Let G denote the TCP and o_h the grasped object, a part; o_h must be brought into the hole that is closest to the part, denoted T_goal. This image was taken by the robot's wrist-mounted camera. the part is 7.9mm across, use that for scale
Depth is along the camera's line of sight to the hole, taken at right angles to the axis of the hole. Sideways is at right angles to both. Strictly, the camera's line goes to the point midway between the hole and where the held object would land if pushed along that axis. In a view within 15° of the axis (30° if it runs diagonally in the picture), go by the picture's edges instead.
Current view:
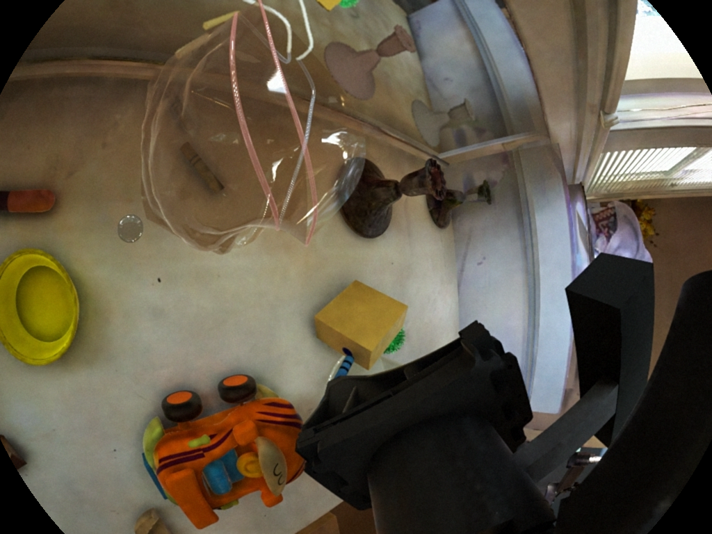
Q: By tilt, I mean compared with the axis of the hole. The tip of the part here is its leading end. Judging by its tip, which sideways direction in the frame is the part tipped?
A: Left
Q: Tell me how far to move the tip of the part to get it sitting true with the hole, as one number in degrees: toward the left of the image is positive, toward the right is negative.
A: -11°
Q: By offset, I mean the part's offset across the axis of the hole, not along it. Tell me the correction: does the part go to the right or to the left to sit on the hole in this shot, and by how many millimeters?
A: To the left, 5.1 millimeters
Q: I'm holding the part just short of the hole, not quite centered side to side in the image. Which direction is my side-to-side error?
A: Rightward.
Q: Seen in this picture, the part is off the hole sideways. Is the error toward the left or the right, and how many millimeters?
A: Toward the right, 5.1 mm
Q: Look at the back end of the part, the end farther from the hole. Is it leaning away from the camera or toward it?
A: Toward it
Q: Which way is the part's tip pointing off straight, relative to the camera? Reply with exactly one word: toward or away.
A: away
